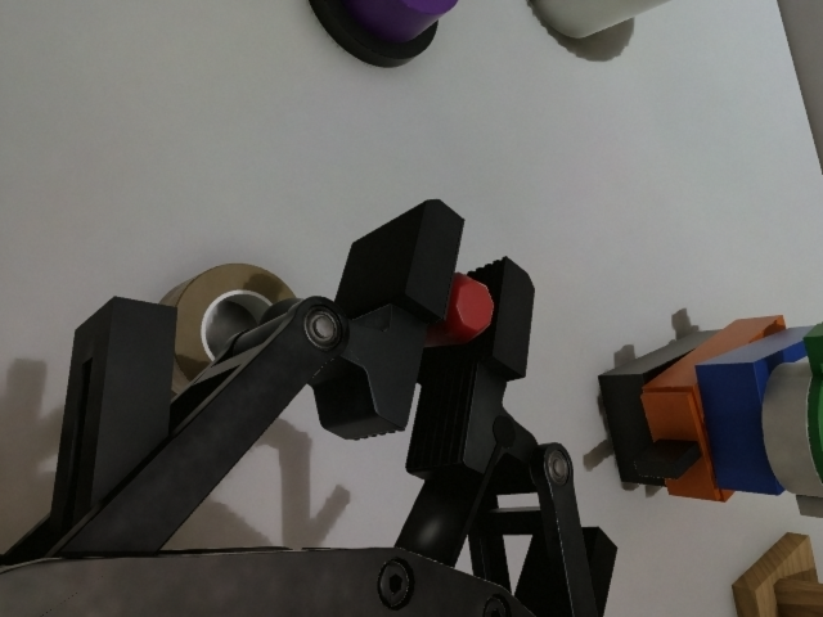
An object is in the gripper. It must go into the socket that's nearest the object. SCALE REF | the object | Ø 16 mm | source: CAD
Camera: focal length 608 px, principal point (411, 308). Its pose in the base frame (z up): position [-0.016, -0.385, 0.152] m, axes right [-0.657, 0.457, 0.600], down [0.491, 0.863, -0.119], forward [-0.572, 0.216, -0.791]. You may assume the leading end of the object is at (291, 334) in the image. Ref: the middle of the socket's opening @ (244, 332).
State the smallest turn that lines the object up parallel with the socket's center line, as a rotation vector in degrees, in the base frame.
[1, 0, 0]

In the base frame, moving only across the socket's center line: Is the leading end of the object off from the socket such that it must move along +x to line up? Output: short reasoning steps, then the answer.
Move toward the bottom of the picture ≈ -2.7 mm, along [0.34, 0.94, 0.00]
Move to the far side ≈ -7.2 mm, along [-0.94, 0.34, 0.00]
x: -2.7 × 0.34 + -7.2 × -0.94 = 5.8 mm
=> Yes

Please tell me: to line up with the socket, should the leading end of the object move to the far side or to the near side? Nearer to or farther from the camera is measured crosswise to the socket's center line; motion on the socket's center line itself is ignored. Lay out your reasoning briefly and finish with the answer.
Leading end at (291, 334), socket at (244, 332)
Gap along the axis ≈ 8.1 mm
Pushed straight in, it lands at (275, 337)
Its miss has a component of 29.6 px to the far side
Scale that way ≈ 4.11 px/mm
Offset = 29.6 / 4.11 = 7.2 mm
=> Near side

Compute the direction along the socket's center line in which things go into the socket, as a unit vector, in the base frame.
[0.00, 0.00, -1.00]

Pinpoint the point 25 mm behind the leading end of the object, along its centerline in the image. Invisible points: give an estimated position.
(349, 325)

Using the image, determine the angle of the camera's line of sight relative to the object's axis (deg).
26

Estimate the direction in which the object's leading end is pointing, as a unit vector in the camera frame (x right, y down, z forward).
[-0.60, 0.11, 0.79]

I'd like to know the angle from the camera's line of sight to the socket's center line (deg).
22

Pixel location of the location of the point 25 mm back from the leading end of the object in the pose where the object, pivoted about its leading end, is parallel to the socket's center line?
(349, 323)
